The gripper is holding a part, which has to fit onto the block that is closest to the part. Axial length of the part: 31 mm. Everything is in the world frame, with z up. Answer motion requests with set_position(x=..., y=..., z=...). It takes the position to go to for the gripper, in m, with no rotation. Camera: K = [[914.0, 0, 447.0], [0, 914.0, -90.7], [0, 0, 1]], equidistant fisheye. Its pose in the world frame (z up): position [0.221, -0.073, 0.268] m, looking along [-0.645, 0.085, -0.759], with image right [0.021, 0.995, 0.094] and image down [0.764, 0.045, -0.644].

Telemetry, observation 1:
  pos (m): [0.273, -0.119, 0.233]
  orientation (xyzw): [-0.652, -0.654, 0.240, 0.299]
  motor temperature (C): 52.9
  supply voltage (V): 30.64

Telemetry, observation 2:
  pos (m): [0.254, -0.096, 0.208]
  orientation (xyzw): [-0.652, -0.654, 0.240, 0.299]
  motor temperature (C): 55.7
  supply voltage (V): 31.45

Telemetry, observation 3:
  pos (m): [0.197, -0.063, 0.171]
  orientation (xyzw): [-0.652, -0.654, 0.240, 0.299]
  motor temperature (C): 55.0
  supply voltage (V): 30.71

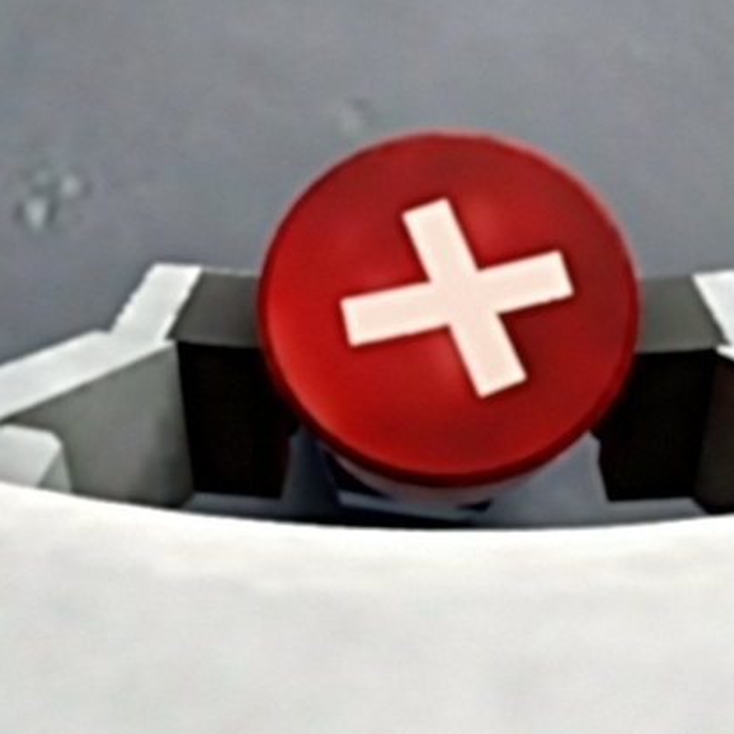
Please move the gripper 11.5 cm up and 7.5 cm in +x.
set_position(x=0.272, y=-0.063, z=0.286)
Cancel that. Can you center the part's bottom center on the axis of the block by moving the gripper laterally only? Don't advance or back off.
set_position(x=0.197, y=-0.064, z=0.171)
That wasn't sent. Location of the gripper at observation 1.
[0.273, -0.119, 0.233]
